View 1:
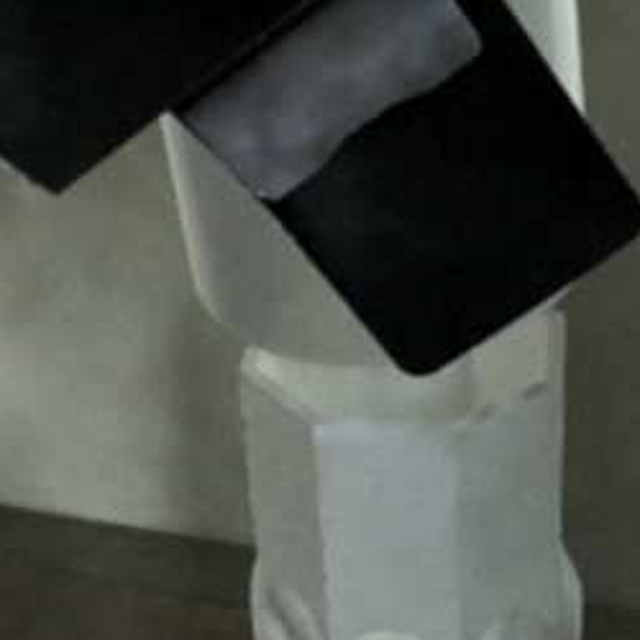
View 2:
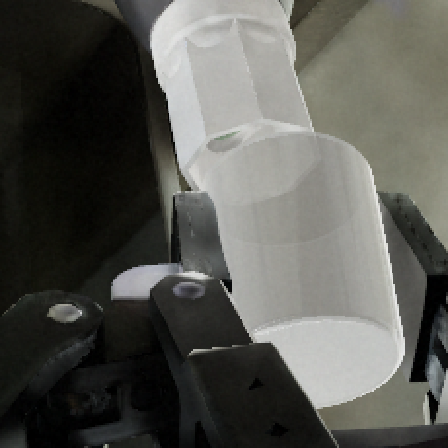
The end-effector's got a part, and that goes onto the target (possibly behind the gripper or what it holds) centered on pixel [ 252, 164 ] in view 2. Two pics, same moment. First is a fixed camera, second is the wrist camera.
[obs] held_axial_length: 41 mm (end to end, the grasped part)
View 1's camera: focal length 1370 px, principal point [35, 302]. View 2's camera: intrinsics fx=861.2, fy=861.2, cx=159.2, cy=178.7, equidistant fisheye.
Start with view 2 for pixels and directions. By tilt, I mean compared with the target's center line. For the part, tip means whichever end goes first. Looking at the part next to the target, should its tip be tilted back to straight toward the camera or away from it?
Its tip should be tilted back toward the camera.
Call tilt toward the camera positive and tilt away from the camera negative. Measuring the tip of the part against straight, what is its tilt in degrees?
-8°
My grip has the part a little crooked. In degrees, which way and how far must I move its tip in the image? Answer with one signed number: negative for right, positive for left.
5°
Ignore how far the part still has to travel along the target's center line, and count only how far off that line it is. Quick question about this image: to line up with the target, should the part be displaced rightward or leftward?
It should be displaced leftward.
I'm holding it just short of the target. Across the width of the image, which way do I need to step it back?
To the left.
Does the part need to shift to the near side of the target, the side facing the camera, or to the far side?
near
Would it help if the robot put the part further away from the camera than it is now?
No
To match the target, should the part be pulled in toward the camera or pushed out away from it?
Pulled in
